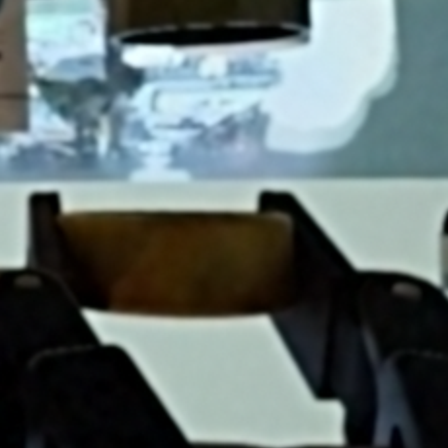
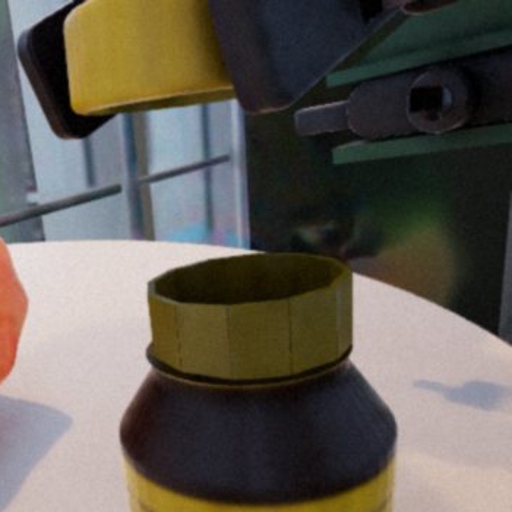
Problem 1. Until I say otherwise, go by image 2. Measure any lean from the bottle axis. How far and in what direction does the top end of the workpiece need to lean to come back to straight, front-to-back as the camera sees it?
4° toward the camera

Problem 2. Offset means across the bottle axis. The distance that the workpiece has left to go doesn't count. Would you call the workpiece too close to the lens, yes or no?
No

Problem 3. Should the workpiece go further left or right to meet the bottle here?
right

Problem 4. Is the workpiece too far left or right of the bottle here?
left

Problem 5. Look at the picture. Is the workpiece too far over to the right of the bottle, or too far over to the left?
left
